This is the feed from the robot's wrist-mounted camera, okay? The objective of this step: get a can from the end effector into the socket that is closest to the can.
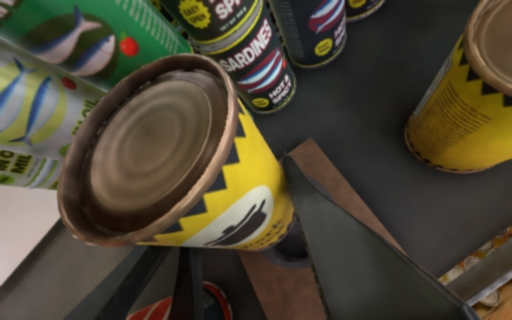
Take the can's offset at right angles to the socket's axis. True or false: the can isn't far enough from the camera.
False
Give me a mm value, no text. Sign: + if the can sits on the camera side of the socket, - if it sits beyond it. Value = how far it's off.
-15.9
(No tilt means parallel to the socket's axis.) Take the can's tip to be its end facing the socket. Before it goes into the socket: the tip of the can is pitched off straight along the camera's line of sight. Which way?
Away from the lens
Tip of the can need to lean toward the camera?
Yes
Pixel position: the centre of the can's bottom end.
(254, 203)
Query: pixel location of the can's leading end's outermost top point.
(259, 164)
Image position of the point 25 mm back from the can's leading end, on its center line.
(238, 193)
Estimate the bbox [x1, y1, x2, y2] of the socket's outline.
[252, 178, 331, 262]
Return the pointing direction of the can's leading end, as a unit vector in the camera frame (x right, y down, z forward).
[0.33, 0.40, 0.85]
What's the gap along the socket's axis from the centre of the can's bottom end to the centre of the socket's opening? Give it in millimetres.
Unclear from this far: roughly 10 to 26 mm. A closer look would help.
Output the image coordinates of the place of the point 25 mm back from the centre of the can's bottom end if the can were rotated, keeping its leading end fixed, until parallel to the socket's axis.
(234, 201)
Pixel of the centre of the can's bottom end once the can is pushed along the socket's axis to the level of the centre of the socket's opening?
(267, 205)
